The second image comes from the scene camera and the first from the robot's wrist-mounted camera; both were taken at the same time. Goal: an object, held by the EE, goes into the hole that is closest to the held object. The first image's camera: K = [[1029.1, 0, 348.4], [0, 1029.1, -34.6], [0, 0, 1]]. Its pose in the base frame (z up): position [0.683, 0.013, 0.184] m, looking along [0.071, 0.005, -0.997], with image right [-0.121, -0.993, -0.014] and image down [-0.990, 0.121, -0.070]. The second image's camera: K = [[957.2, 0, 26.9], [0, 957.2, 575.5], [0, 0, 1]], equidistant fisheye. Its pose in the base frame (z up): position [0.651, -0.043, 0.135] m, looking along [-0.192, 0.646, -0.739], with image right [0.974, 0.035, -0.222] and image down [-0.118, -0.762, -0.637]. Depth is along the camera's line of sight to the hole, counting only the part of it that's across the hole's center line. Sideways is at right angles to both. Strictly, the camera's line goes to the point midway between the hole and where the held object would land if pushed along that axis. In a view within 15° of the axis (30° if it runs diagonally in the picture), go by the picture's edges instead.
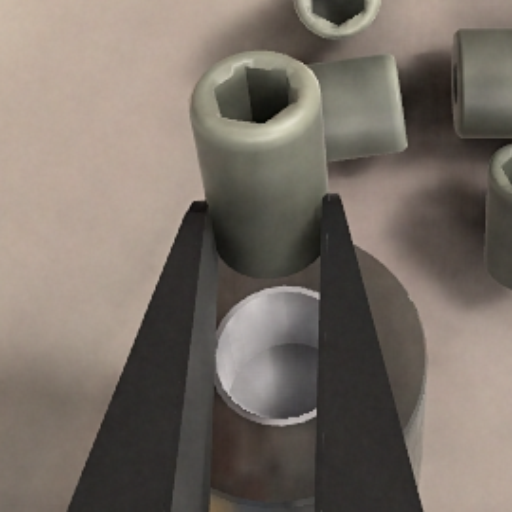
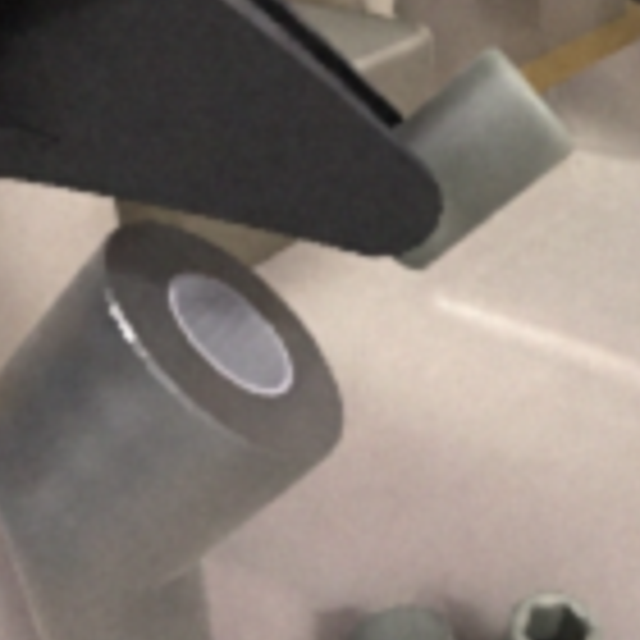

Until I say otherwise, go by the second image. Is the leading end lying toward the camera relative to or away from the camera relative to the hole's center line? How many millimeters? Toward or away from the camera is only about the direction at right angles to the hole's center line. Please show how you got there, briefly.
The second image: leading end at (377, 226), hole at (232, 331)
The first image: leading end at (273, 234), hole at (283, 352)
Let g be the gap along the axis, d the offset away from the second image's camera, and s the offset downward in the second image
s ≈ 2.1 mm
In the second image it looks 14.2 mm out along the axis: 0.9 g + 0.44 d - 0.01 s = 14.2
In the first image it looks 0.5 mm across the axis (right is positive): -0.81 d + 0.59 s = 0.5
Solving: g = 15.4 mm, d = 0.9 mm
Answer: Away, 0.9 mm

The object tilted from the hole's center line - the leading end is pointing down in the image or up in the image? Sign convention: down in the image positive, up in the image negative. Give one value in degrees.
-4

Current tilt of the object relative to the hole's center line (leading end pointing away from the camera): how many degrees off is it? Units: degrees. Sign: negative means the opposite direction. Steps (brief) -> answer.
If it were straight, the object would be seen about 74° from end-on
It's seen about 78° from end-on
Its back end leans 78 - 74 = 4° away from the camera, so its leading end points toward the camera
Answer: -4

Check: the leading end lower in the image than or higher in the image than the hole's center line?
Lower
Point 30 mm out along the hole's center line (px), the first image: (255, 148)
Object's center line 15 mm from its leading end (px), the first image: (255, 105)
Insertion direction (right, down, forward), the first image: [0.02, 0.74, 0.67]
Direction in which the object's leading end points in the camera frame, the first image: [0.04, 0.80, 0.60]
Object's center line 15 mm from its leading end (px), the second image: (521, 107)
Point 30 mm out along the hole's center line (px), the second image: (485, 80)
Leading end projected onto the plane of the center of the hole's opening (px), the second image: (253, 346)
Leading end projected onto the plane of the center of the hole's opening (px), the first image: (285, 328)
